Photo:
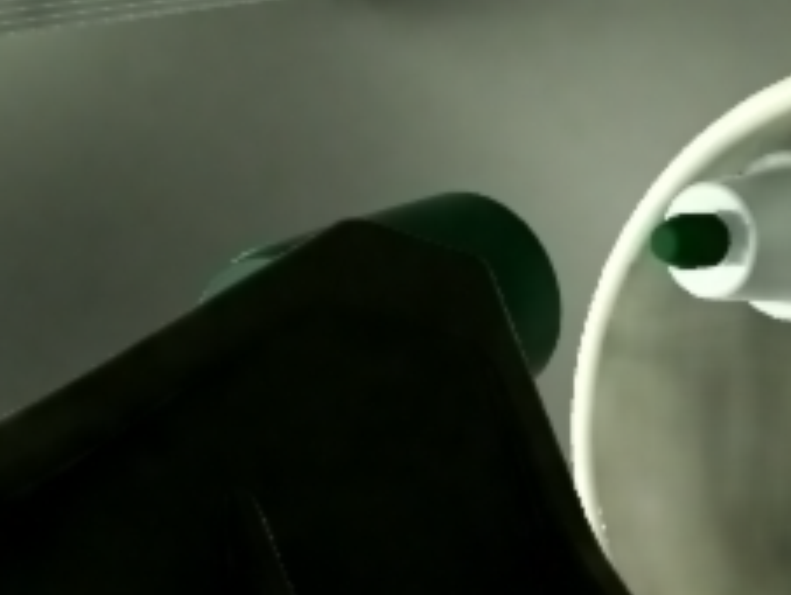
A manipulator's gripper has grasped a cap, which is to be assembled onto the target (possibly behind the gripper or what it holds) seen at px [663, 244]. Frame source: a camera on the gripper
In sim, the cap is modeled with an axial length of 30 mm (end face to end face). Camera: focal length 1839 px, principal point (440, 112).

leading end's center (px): (476, 292)
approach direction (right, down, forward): [0.62, -0.07, 0.78]
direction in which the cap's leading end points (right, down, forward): [0.58, -0.19, 0.79]
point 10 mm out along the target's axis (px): (602, 258)
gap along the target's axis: 25 mm
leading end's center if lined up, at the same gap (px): (497, 282)
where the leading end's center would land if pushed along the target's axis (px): (643, 253)
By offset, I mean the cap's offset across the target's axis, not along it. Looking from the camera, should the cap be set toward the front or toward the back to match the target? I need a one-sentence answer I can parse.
It should be set toward the front.
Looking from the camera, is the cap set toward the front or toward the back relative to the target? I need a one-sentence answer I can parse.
It is set toward the back.
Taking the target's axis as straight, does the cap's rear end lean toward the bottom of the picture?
yes
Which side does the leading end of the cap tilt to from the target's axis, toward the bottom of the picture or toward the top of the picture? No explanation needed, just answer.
up
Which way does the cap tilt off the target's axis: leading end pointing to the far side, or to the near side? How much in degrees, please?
0.7° to the far side
